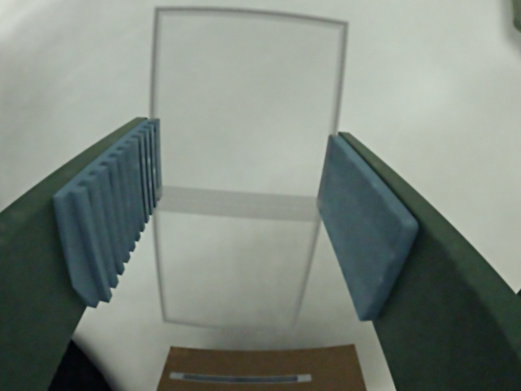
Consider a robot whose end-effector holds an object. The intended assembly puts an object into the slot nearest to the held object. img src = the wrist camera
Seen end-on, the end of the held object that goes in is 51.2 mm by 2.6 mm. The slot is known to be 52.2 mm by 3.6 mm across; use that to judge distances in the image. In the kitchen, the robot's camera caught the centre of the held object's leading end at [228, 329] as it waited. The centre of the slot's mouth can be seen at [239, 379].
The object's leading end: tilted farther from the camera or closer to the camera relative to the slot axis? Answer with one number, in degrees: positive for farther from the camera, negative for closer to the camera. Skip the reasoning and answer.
1
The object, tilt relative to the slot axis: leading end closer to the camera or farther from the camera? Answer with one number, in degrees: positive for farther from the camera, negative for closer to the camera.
1
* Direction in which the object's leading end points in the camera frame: [-0.07, 0.95, 0.30]
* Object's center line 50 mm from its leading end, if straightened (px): [212, 215]
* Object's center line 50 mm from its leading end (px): [236, 215]
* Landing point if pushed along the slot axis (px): [235, 374]
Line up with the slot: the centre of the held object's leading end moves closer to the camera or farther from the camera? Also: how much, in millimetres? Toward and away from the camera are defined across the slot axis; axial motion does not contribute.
Closer, 3.0 mm
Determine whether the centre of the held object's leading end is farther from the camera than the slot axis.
Yes
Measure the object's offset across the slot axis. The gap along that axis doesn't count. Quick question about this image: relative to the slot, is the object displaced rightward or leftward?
It's displaced leftward.
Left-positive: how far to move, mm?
-1.3 mm
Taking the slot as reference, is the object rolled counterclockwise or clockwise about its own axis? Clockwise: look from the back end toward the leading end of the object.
Counterclockwise
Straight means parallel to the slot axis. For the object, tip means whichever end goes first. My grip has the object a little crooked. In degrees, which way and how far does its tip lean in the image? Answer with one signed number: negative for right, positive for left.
8°
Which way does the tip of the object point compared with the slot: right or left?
Left
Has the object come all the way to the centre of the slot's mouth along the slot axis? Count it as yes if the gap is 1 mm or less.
No
